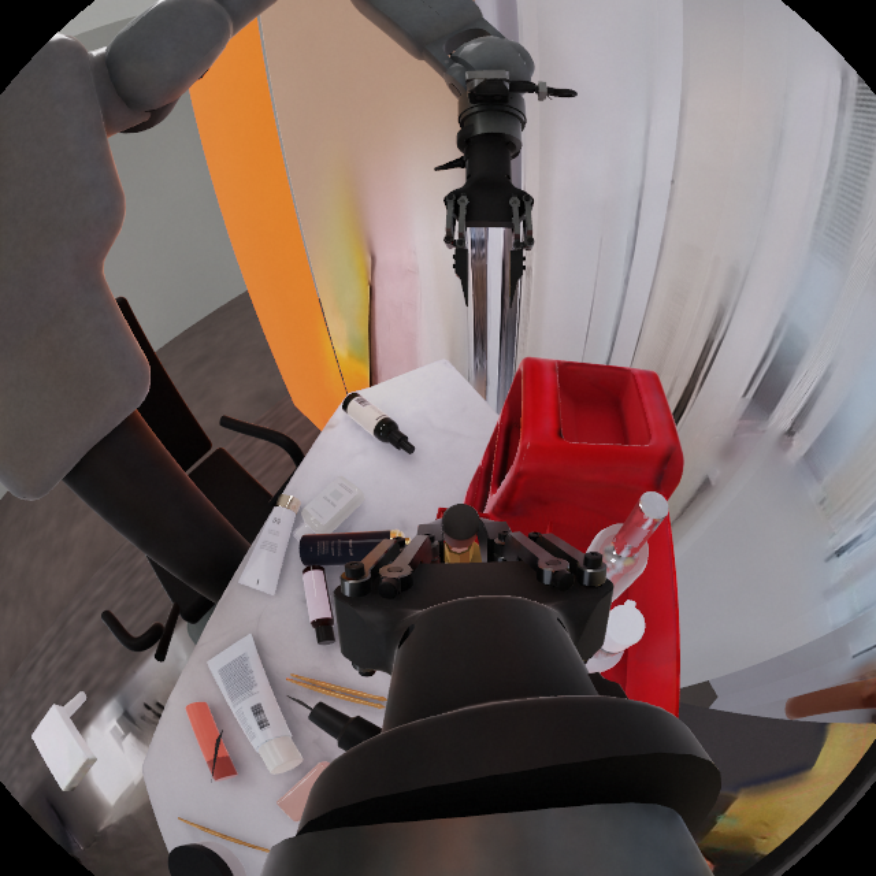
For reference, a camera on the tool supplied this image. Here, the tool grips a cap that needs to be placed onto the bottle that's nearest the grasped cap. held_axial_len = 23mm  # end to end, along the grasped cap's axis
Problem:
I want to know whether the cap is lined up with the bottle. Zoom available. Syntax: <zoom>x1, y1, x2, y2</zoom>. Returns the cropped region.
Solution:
<zoom>370, 460, 510, 600</zoom>
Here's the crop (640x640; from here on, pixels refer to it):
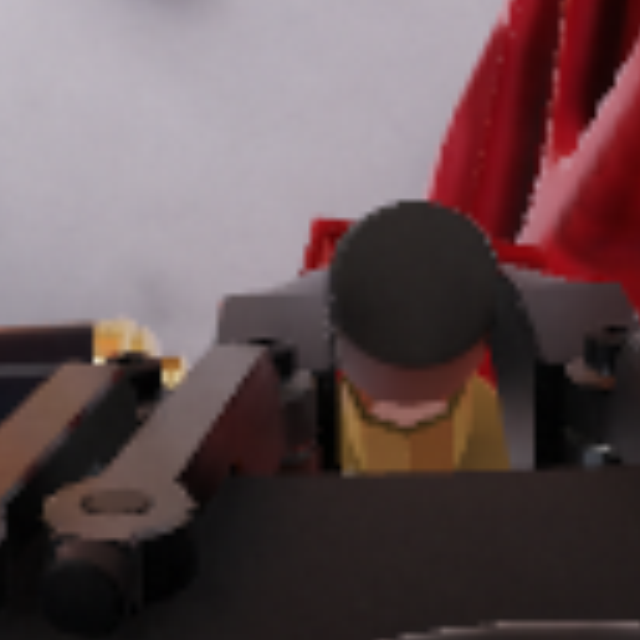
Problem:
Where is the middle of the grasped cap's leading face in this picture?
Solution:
(408, 328)
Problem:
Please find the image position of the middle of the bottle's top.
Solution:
(405, 377)
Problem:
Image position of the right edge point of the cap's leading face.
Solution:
(489, 323)
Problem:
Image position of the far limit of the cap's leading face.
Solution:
(404, 251)
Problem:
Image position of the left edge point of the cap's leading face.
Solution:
(327, 332)
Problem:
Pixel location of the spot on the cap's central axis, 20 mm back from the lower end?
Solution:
(414, 288)
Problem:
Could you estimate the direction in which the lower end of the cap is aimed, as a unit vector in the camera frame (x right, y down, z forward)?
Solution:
[0.02, 0.48, 0.88]
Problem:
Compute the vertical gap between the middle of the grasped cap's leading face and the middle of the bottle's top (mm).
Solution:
4.5 mm
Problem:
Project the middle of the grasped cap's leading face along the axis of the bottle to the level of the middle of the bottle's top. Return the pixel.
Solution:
(409, 343)
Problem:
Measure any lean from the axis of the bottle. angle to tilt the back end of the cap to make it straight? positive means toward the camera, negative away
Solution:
-13°
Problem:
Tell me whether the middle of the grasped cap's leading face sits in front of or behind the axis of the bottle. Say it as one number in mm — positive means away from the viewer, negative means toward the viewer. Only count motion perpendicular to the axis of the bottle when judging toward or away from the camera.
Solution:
5.2
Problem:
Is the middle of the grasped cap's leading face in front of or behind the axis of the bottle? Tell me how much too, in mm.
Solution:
behind, 5.2 mm
